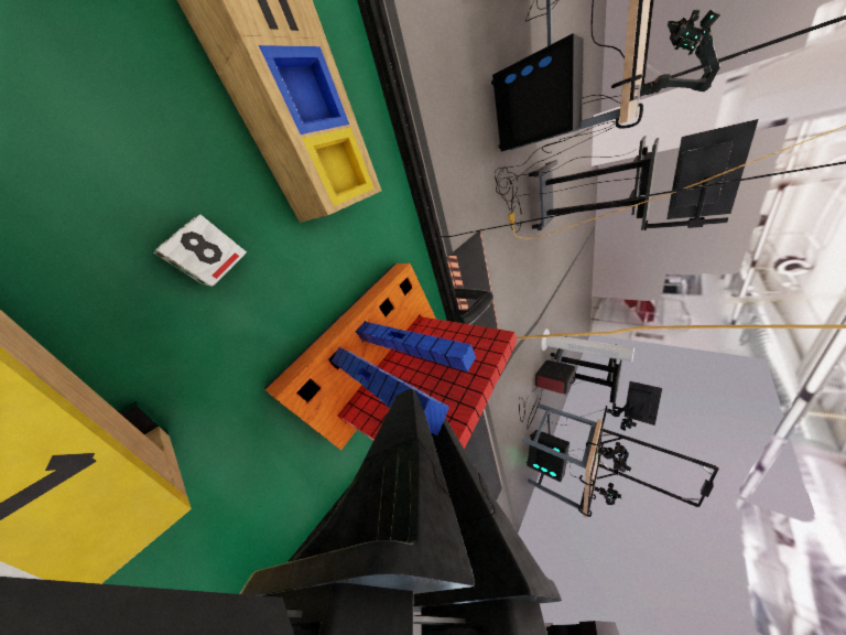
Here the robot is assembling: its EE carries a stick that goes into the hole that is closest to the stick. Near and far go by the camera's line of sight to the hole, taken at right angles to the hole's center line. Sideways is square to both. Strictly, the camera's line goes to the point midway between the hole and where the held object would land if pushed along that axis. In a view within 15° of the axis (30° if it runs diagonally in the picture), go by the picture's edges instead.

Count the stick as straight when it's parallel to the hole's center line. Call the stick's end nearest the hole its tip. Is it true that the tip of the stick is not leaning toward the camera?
Yes
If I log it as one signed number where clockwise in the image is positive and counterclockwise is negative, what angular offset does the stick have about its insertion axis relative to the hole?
-21.5°
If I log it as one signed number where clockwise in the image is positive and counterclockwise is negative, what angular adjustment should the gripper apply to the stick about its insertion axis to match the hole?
21.5°
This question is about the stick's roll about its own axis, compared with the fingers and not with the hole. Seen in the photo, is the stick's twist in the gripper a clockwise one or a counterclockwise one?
It's a counterclockwise twist.
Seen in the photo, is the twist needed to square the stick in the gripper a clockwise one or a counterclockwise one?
It's a clockwise twist.
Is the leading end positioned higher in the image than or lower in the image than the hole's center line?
Higher
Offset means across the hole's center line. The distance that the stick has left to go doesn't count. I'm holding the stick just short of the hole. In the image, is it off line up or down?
up
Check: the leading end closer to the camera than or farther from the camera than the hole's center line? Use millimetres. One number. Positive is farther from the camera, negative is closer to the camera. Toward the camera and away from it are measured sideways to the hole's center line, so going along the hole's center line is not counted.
-1.7
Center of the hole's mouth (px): (339, 358)
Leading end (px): (342, 356)
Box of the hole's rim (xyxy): [327, 346, 350, 371]
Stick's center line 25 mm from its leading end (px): (351, 362)
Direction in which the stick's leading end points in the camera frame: [-0.56, -0.07, 0.83]
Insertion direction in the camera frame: [-0.76, -0.12, 0.64]
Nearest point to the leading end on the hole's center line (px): (342, 359)
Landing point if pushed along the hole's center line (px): (339, 355)
